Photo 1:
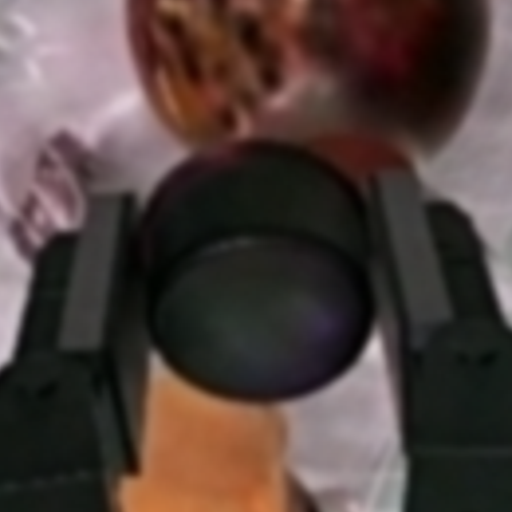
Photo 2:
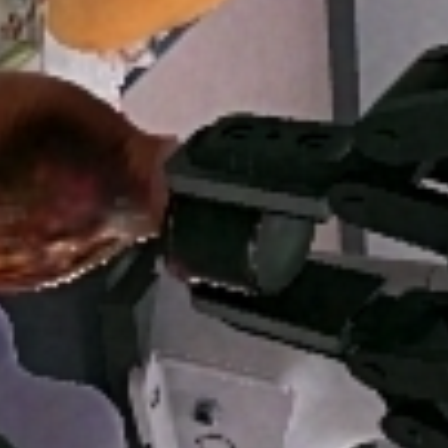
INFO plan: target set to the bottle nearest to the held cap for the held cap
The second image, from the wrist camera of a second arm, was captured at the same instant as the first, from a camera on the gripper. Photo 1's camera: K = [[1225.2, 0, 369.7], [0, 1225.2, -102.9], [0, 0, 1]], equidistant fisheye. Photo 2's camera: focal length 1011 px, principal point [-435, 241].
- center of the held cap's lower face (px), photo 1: [255, 235]
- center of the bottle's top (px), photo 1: [331, 198]
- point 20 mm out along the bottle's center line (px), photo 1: [345, 305]
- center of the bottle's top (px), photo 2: [169, 187]
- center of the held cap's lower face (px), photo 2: [198, 219]
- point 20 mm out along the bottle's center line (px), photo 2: [260, 190]
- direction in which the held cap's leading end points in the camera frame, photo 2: [-0.48, -0.21, 0.85]
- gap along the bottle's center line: 5 mm
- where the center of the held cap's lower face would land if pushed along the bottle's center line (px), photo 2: [178, 218]
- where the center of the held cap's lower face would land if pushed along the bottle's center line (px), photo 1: [254, 212]
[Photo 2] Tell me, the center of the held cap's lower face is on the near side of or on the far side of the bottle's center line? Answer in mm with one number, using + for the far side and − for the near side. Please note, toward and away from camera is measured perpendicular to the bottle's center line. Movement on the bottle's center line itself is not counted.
8
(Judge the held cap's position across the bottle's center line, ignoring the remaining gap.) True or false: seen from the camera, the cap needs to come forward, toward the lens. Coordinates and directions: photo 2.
True
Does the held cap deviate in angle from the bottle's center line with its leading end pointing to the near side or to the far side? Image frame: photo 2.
far side
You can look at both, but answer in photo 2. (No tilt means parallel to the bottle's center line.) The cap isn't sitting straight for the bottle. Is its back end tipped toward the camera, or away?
Toward
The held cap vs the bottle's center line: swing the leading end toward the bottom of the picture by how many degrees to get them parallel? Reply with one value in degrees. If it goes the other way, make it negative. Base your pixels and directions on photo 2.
8
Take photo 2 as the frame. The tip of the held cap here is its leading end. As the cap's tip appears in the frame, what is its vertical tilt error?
Tip tilted up
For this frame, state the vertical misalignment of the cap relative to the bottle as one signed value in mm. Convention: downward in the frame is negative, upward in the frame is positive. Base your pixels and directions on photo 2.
-8 mm
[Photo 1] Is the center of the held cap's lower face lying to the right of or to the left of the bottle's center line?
left
